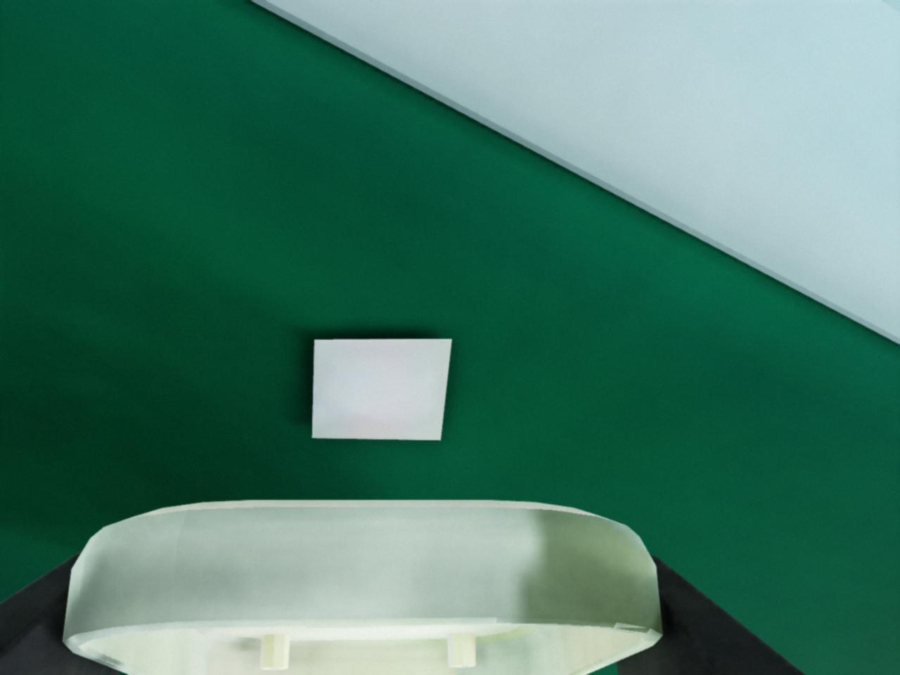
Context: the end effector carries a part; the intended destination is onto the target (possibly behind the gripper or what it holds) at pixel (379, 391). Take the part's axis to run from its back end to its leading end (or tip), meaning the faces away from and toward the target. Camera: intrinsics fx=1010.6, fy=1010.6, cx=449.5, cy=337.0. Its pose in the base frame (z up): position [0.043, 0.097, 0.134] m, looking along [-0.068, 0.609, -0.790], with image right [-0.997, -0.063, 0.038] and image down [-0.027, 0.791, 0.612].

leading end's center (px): [369, 586]
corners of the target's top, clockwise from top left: [309, 337], [451, 341], [443, 441], [311, 438]
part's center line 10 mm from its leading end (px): [368, 668]
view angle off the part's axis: 81°
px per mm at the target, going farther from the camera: 4.5
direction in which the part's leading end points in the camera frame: [-0.02, -0.92, 0.39]
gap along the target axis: 46.7 mm
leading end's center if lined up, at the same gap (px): [373, 621]
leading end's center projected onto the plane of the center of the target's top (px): [376, 357]
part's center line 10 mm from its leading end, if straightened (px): [367, 653]
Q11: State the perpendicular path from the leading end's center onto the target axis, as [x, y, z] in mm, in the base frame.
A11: [-0.5, 7.3, 0.0]
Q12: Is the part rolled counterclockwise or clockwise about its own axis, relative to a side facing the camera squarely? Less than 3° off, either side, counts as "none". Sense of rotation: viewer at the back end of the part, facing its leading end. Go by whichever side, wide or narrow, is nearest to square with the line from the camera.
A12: none
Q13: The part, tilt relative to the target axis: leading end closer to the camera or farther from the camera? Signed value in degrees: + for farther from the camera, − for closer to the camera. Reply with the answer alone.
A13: -29
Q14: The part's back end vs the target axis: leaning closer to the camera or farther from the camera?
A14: farther
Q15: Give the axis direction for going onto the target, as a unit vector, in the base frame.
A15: [0.00, 0.00, -1.00]
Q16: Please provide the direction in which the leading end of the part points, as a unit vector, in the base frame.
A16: [0.02, -0.49, -0.87]
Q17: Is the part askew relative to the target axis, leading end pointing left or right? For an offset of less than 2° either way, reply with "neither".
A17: neither
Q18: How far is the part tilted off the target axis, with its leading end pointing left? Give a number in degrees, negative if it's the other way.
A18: 1
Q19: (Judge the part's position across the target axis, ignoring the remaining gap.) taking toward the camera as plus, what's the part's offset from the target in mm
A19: +7.3 mm
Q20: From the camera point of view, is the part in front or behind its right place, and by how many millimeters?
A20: In front, 7.3 mm
